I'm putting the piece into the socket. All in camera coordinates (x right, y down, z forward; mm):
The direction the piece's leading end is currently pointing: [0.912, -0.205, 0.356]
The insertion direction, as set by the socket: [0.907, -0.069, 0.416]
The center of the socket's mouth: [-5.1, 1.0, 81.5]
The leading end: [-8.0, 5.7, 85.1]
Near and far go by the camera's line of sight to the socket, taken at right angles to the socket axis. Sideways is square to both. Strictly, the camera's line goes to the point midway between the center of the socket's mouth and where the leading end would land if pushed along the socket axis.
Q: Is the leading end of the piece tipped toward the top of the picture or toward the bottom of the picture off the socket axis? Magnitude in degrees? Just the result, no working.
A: Up, 8°

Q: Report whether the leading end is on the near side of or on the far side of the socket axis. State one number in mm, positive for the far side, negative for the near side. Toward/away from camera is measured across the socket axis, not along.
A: +4.7

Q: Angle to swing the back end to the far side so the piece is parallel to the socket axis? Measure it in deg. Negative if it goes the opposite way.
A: -4

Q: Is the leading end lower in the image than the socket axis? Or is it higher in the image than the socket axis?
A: Lower
